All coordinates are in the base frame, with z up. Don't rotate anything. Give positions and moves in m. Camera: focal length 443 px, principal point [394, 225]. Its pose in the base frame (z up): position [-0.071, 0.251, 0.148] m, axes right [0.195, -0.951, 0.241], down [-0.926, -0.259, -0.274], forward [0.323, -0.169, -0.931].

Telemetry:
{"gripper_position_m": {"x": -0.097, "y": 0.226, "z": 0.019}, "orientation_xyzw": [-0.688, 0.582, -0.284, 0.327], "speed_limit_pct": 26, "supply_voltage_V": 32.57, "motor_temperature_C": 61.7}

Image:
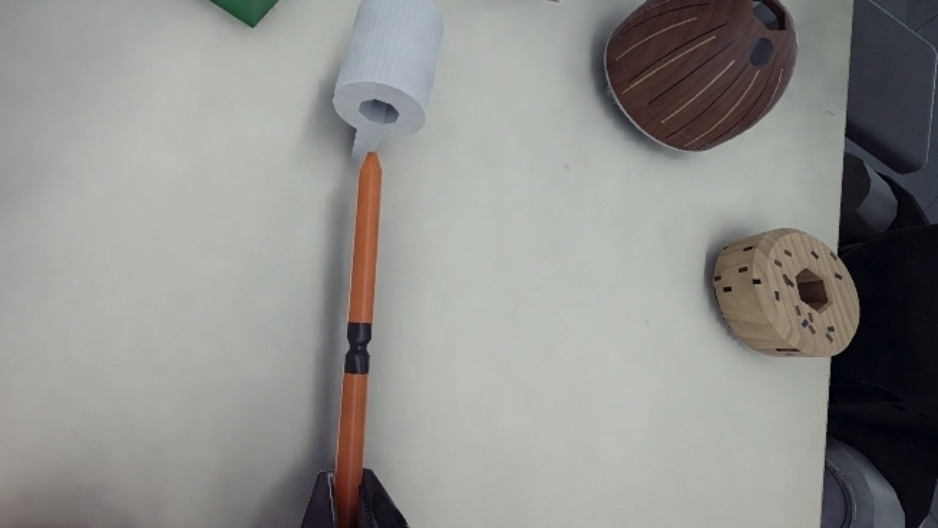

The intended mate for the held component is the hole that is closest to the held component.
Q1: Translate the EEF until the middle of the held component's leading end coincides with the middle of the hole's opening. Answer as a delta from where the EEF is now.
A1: {"x": 0.010, "y": 0.001, "z": 0.006}

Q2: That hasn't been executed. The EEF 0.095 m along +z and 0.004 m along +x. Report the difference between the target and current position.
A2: {"x": 0.004, "y": 0.000, "z": 0.095}
